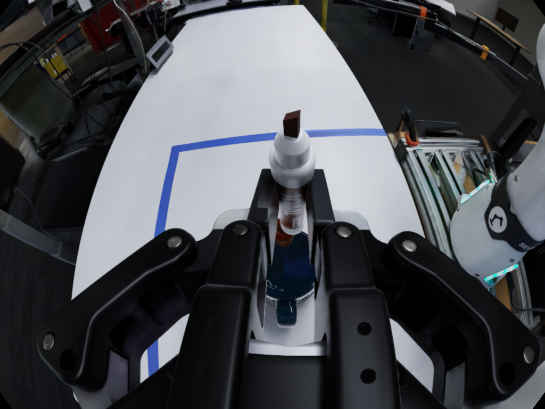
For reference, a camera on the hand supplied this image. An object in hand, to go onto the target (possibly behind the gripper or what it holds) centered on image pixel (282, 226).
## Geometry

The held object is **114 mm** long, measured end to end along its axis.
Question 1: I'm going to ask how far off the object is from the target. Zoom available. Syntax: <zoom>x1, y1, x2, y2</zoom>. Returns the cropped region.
<zoom>240, 170, 340, 270</zoom>
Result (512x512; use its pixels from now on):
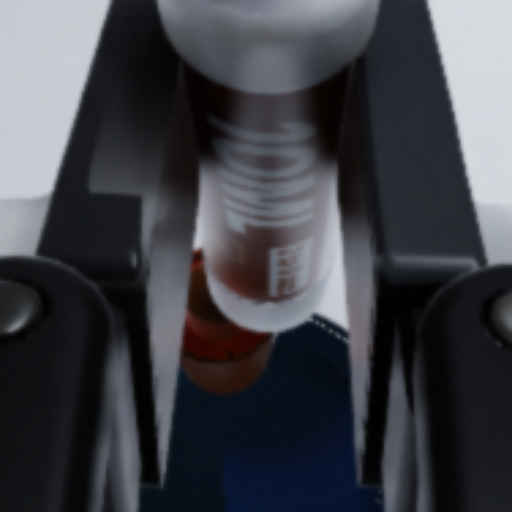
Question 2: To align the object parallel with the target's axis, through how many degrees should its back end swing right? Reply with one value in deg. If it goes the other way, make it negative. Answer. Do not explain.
0
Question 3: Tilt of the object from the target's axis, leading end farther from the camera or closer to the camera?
Farther
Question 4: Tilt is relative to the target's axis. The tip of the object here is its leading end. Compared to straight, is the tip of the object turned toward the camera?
No
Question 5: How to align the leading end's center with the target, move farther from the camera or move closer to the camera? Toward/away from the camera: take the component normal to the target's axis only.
Closer
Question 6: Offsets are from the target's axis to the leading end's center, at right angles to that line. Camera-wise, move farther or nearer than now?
Nearer
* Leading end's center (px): (269, 272)
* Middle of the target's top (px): (217, 289)
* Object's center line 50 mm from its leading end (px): (269, 142)
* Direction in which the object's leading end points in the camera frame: [0.08, 0.35, 0.93]
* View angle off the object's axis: 16 degrees
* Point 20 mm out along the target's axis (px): (211, 231)
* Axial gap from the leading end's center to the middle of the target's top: 1.1 mm
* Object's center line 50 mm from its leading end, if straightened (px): (268, 89)
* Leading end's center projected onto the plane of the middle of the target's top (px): (269, 275)
